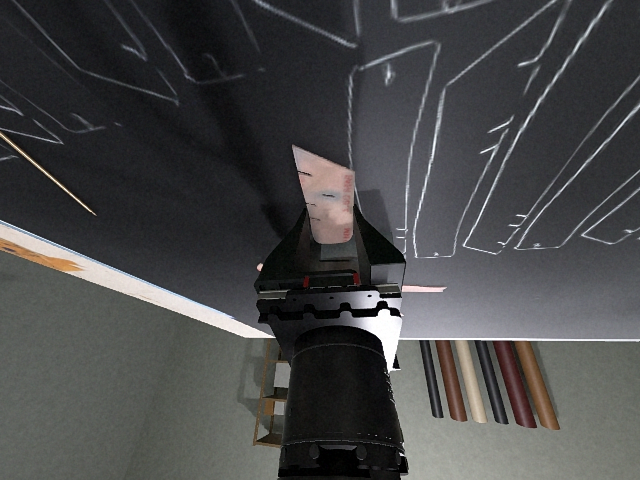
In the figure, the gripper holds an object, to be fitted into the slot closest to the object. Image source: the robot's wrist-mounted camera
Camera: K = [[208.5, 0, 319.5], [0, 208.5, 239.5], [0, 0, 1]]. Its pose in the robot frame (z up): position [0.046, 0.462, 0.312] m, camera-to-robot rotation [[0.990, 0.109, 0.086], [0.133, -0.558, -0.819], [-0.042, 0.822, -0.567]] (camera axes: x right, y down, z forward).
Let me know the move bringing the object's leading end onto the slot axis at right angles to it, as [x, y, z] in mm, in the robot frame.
[2.2, 0.7, 14.3]
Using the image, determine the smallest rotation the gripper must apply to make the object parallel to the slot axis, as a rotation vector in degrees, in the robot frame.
[5, 1, 0]
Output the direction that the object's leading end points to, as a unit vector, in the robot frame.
[0.31, -0.95, 0.08]
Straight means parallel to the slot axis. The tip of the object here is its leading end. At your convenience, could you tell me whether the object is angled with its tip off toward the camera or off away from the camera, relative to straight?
Toward
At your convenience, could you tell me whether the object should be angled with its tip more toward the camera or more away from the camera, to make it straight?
Away
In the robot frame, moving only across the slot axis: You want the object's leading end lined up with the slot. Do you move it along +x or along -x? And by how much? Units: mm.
+x, 2.2 mm
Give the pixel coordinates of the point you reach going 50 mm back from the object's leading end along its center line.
(327, 207)
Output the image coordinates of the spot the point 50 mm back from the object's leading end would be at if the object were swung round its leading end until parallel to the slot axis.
(327, 210)
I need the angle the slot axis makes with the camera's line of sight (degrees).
30°
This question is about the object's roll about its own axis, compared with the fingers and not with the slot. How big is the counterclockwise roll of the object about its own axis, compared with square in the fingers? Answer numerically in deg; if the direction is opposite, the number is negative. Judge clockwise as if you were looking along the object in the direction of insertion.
-2
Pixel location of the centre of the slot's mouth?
(338, 260)
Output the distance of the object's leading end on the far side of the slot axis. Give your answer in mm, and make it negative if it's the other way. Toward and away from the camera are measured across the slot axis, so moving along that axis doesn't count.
14.5
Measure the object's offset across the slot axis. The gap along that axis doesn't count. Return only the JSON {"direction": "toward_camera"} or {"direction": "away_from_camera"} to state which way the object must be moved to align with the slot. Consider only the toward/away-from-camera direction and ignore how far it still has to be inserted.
{"direction": "toward_camera"}
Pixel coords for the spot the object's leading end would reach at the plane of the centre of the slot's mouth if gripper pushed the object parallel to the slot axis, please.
(336, 249)
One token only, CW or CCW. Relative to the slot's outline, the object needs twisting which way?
CW
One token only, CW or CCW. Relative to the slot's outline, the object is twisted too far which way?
CCW
